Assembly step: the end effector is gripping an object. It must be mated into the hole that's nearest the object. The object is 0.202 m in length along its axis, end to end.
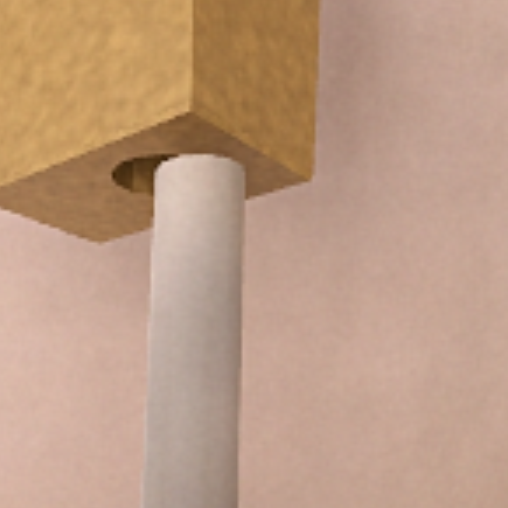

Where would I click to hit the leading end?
[200, 172]

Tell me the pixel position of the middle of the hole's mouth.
[160, 176]

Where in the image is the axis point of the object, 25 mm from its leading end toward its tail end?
[191, 461]

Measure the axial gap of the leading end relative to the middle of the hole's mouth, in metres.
0.0030 m

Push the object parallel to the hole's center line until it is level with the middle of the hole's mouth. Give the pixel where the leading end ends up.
[201, 136]

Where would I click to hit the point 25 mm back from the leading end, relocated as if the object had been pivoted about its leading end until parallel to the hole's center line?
[194, 461]

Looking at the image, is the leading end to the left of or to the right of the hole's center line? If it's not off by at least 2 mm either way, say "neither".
Right

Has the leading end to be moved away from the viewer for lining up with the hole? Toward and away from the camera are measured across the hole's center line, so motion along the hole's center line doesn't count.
Yes

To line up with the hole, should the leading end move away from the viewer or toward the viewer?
Away
